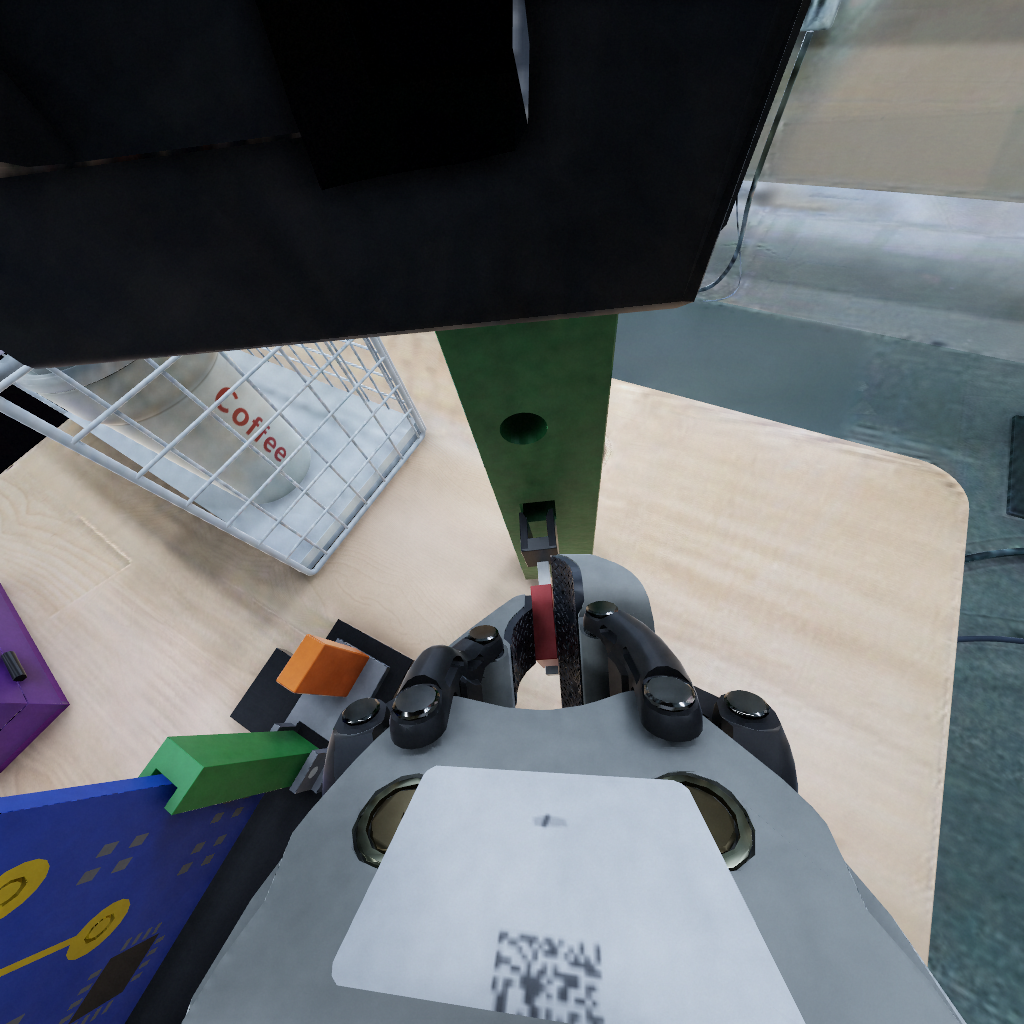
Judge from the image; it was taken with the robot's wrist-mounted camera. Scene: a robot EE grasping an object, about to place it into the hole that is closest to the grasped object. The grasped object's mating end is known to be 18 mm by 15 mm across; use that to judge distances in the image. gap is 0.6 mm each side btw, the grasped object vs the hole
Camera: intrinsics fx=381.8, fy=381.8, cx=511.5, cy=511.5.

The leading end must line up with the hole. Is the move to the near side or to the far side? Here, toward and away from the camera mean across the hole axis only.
Far side

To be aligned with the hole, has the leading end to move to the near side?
No

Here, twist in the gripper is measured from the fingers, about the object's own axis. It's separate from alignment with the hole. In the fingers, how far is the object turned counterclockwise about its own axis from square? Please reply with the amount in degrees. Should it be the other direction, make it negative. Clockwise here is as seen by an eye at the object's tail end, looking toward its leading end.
5

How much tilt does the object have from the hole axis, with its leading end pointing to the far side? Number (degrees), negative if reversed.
1

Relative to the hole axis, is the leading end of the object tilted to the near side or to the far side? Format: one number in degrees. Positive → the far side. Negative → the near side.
1

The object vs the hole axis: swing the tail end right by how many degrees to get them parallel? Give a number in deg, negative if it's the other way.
0

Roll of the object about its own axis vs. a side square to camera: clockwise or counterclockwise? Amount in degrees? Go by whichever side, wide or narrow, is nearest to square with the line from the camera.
Counterclockwise, 5 deg

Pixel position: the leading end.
[538, 519]

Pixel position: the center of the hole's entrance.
[538, 511]

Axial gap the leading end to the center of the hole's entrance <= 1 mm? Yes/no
No

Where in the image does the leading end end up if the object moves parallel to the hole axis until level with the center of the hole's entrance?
[537, 508]

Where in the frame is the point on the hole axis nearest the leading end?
[539, 523]
